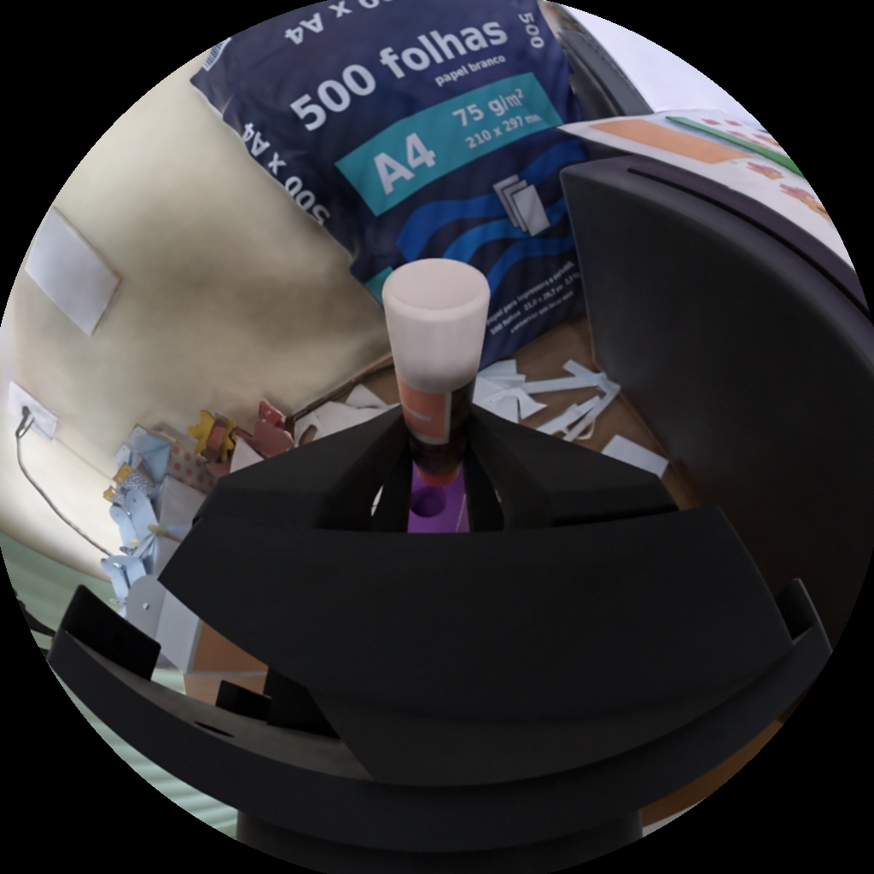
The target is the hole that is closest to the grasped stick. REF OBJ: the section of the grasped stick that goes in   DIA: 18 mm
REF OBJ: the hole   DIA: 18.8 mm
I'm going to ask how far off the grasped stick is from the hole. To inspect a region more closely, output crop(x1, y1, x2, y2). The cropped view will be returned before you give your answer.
crop(310, 310, 520, 520)
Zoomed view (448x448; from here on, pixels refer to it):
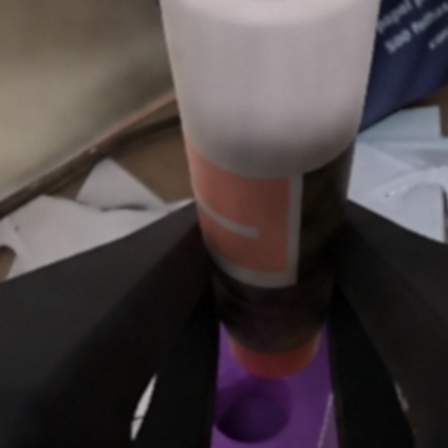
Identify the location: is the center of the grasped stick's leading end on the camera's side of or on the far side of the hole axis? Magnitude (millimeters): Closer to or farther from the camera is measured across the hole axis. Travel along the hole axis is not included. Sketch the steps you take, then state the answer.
Leading end at [273, 336], hole at [250, 402]
Gap along the axis ≈ 28.2 mm
Pushed straight in, it lands at [275, 393]
Its miss has a component of 7.6 px away from the camera
Scale that way ≈ 4.23 px/mm
Offset = 7.6 / 4.23 = 1.8 mm
Answer: Far side, 1.8 mm
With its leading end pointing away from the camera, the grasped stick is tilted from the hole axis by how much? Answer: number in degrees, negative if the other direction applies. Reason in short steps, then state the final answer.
Leading end at [273, 336]
50 mm back along its center line: [271, 174]
If it were straight, that would be at [267, 149]
The difference has a component of 24.6 px towards the camera
At about 6.41 px/mm, that's 24.6 / 6.41 = 3.8 mm
Its back end leans asin(3.8 / 50) = 4° that way, so its leading end points away from the camera
Answer: 4
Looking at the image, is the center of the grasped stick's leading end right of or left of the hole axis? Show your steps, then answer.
Leading end at [273, 336], hole at [250, 402]
Gap along the axis ≈ 28.2 mm
Pushed straight in, it lands at [275, 393]
Its miss has a component of 25.7 px right
Scale that way ≈ 4.56 px/mm
Offset = 25.7 / 4.56 = 5.6 mm
Answer: Right
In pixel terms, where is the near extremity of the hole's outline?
[253, 443]
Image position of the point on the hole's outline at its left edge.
[207, 405]
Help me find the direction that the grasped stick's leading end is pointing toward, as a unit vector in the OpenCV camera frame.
[0.01, 0.46, 0.89]
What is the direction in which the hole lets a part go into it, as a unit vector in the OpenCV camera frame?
[0.02, 0.53, 0.85]
